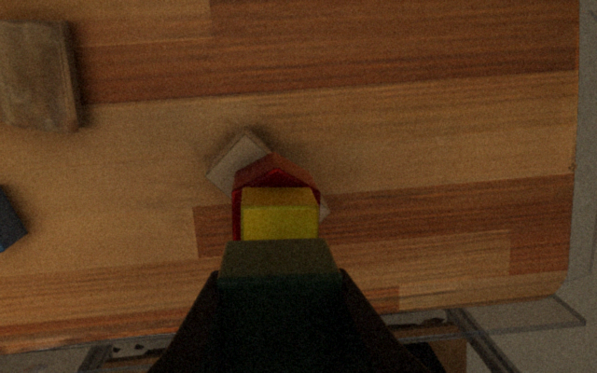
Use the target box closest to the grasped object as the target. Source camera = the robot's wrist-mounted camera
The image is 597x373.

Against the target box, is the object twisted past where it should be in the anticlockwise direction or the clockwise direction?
anticlockwise

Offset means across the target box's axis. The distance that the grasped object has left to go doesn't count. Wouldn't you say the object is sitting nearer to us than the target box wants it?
Yes

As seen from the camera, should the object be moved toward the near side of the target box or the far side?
far

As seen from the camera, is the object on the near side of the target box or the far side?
near

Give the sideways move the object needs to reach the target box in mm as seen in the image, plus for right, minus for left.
+2.8 mm

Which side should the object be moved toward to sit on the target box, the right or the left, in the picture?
right

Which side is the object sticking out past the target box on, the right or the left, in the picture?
left

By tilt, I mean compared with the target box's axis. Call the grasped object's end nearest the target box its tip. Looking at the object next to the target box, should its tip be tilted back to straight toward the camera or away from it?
Its tip should be tilted back toward the camera.

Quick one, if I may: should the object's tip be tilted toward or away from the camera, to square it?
Toward

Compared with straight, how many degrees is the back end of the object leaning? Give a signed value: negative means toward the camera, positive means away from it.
-3°
